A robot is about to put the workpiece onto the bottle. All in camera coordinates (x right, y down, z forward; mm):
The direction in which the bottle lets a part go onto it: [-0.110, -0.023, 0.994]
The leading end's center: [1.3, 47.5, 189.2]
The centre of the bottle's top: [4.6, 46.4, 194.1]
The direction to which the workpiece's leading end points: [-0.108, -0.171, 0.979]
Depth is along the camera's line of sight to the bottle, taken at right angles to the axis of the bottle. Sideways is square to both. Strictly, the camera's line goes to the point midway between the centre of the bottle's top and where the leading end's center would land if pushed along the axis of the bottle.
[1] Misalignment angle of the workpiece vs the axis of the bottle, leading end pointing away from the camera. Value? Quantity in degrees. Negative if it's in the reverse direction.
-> -8
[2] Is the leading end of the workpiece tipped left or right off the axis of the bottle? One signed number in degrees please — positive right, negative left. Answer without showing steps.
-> 4
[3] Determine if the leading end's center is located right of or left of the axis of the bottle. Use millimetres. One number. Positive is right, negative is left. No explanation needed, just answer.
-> -4
